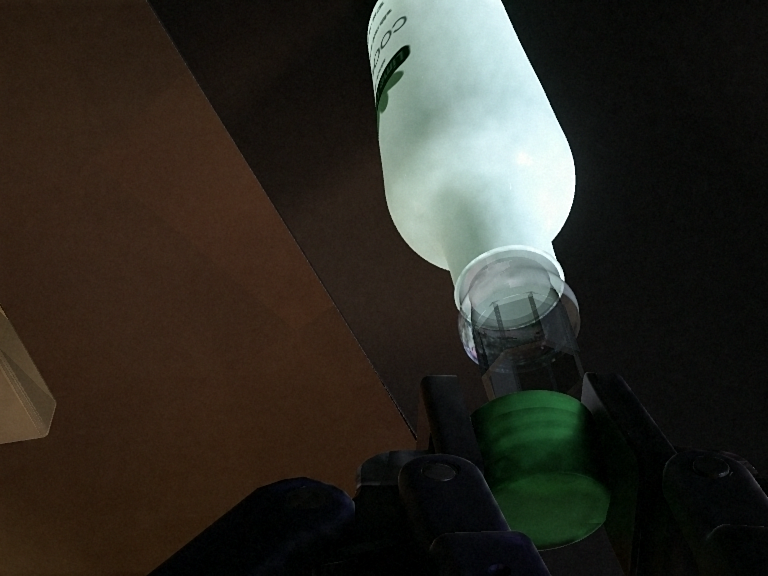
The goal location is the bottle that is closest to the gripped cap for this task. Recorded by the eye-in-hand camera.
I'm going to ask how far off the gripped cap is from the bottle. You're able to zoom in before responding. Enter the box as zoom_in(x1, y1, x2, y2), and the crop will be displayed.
zoom_in(410, 260, 720, 570)
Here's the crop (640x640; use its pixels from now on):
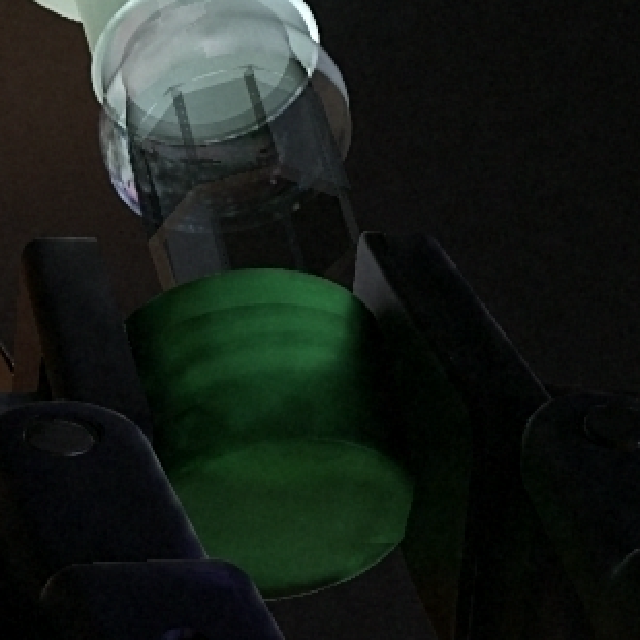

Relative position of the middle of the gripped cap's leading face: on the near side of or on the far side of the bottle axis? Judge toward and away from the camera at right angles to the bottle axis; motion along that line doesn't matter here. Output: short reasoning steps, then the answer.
Leading end at (238, 355), bottle at (257, 244)
Gap along the axis ≈ 14.9 mm
Pushed straight on, it lands at (208, 235)
Its miss has a component of 19.5 px to the near side
Scale that way ≈ 7.2 px/mm
Offset = 19.5 / 7.2 = 2.7 mm
Final answer: near side

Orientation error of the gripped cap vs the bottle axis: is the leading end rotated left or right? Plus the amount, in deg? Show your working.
Leading end at (238, 355)
10 mm back along its center line: (256, 450)
If it were straight, that would be at (260, 445)
The difference has a component of 5.4 px left
At about 11.86 px/mm, that's 5.4 / 11.86 = 0.5 mm
Its rear end leans asin(0.5 / 10) = 3° that way, so its leading end points right
Final answer: 3 degrees right

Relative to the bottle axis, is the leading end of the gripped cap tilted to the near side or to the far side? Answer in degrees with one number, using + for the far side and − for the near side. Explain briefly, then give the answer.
If it were straight, the gripped cap would be seen about 51° from end-on
It's seen about 54° from end-on
Its rear end leans 54 - 51 = 3° to the far side, so its leading end points to the near side
Final answer: -3

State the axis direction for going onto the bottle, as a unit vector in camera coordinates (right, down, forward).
[-0.07, -0.64, 0.76]

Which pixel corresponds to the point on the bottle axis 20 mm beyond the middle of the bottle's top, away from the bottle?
(302, 408)

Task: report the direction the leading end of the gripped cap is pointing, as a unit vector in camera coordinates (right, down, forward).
[-0.04, -0.69, 0.72]
